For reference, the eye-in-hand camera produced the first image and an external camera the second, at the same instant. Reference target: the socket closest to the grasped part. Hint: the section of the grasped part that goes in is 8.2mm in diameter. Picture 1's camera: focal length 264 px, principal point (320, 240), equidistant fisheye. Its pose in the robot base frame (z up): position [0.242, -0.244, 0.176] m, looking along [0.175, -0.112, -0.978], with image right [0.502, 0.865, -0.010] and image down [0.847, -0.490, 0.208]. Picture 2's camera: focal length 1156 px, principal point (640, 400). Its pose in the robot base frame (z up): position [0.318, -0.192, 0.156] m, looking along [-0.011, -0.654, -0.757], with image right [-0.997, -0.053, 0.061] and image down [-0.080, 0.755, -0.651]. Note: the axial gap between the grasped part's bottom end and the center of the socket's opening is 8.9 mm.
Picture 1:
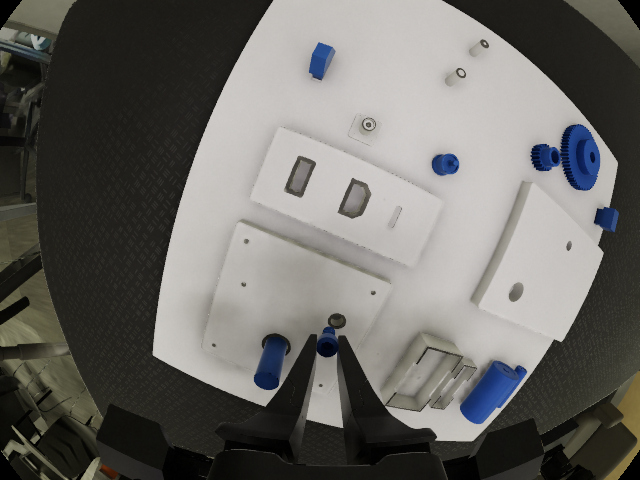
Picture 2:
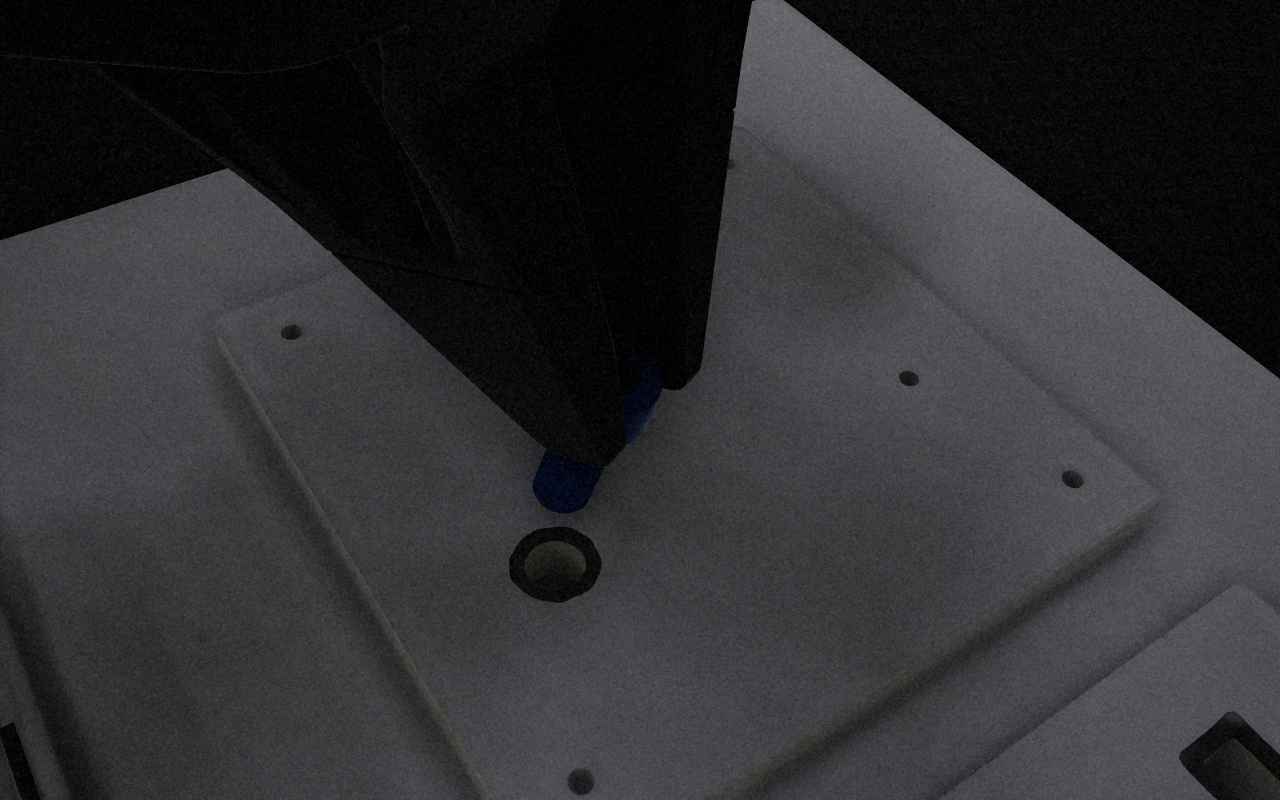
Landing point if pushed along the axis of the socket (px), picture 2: (560, 525)
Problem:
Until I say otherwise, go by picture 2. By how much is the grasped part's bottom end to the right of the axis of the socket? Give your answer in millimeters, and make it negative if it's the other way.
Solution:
0.7
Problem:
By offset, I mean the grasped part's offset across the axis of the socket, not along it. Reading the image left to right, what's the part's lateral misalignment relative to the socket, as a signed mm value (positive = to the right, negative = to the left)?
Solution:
+0.7 mm
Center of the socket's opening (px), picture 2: (555, 563)
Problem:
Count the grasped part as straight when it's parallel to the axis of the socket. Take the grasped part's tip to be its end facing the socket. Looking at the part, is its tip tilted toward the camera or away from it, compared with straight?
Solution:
away
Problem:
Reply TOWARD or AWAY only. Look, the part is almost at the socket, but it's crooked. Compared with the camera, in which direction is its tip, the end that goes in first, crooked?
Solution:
AWAY
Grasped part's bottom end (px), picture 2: (561, 489)
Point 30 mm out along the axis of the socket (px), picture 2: (556, 430)
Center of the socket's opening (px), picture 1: (337, 321)
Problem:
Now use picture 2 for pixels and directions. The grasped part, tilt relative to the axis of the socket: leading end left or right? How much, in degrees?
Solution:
Left, 13°
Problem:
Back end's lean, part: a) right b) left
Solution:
a
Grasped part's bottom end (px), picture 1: (328, 331)
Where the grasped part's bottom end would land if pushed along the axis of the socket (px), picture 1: (328, 325)
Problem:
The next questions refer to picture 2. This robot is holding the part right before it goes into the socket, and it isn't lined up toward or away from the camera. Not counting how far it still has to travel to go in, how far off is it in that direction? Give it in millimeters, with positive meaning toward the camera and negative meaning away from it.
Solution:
-6.5 mm
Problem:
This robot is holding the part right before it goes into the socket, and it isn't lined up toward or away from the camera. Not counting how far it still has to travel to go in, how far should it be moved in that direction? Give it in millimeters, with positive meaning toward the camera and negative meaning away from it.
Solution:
+6.5 mm
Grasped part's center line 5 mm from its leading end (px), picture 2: (569, 470)
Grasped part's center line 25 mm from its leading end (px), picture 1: (327, 345)
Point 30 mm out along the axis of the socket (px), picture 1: (339, 345)
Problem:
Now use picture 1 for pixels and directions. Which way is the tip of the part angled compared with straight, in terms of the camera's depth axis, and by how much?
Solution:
Away from the camera, 13°
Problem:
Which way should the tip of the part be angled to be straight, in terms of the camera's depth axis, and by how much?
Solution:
Toward the camera, 13°
